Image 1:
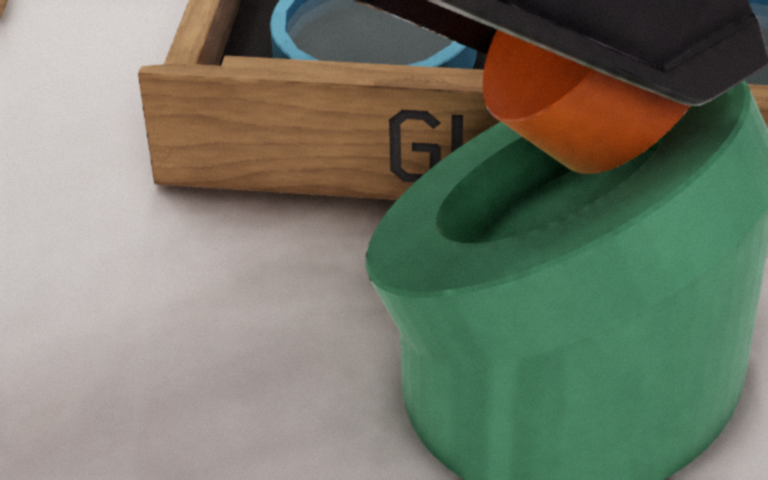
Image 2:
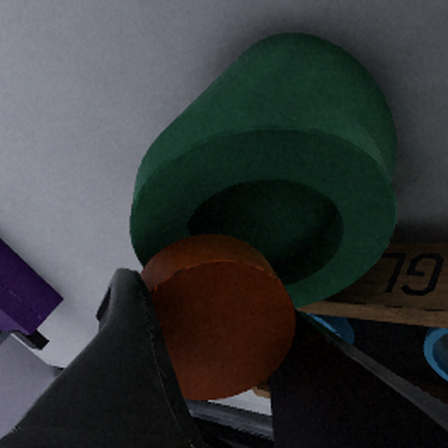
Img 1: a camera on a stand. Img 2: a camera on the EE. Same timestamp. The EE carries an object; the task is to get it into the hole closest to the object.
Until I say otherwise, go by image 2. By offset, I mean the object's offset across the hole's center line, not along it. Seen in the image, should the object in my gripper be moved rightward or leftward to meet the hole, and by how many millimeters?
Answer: Rightward, 14.6 mm
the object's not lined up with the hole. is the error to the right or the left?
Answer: to the left
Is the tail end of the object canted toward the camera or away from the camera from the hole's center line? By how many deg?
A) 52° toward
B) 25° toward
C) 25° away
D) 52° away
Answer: B
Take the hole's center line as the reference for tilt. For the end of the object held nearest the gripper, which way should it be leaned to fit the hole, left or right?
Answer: left
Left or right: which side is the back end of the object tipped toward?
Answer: Right
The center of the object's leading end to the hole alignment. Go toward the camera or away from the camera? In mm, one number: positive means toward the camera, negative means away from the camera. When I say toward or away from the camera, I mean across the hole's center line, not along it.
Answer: 11.6
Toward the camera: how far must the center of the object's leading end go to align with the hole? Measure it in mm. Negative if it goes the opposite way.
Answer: 11.6
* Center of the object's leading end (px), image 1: (641, 67)
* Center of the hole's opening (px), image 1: (549, 170)
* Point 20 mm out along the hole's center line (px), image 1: (491, 54)
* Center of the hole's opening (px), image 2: (264, 241)
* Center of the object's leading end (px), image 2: (206, 302)
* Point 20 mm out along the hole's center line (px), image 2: (271, 311)
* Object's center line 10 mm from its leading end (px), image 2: (213, 324)
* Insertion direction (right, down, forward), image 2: [-0.06, -0.79, 0.62]
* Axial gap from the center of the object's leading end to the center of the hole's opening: 8.6 mm
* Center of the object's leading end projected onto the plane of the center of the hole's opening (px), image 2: (206, 275)
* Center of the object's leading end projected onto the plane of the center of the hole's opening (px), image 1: (665, 117)
